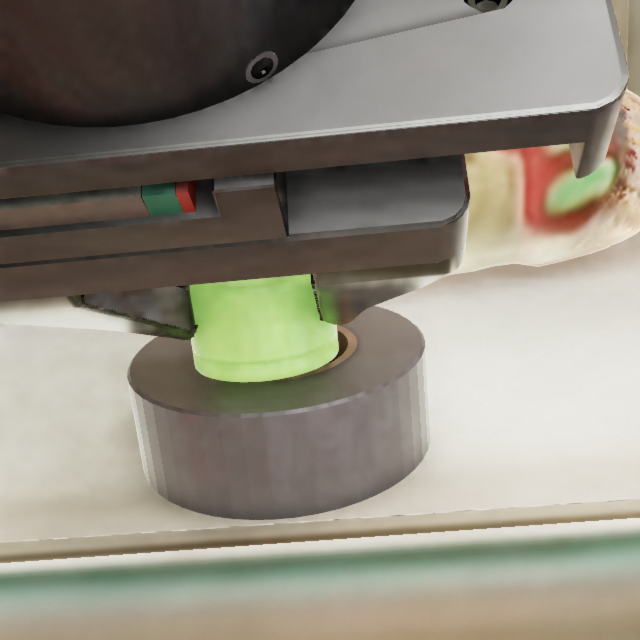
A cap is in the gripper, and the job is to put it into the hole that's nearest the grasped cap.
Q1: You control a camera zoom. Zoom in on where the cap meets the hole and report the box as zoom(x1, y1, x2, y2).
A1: zoom(120, 230, 470, 580)
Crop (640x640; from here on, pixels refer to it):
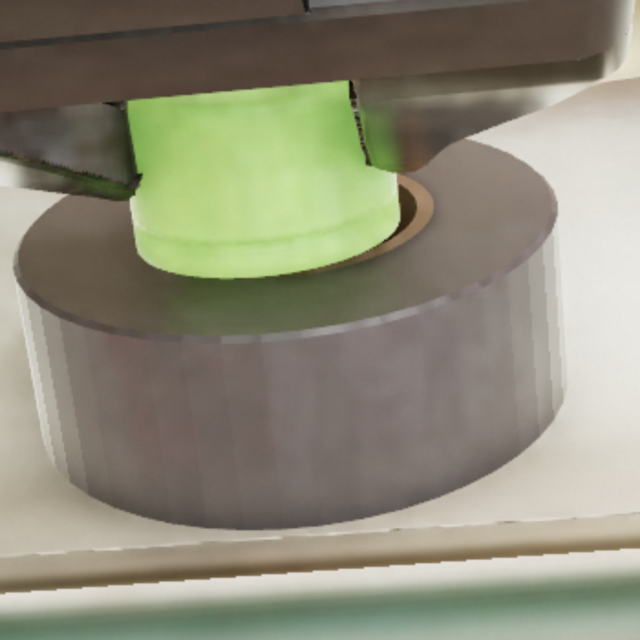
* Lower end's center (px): (269, 232)
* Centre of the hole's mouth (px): (285, 217)
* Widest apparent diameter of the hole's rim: 265 px
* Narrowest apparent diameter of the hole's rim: 98 px
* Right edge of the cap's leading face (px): (399, 216)
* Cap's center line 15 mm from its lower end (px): (253, 104)
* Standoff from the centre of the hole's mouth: 4.7 mm
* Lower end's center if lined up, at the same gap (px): (281, 180)
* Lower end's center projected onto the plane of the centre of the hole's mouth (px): (273, 271)

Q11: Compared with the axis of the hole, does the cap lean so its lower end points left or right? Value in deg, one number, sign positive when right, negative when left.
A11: 0

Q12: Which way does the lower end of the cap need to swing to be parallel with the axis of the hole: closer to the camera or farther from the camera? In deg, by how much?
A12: Farther, 3 degrees

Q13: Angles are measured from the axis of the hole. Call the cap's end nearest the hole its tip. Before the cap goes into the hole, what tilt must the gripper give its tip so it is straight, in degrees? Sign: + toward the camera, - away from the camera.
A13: -3°

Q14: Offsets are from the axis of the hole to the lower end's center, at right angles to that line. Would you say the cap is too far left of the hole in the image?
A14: Yes

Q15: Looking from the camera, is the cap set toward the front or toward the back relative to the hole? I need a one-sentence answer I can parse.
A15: It is set toward the front.
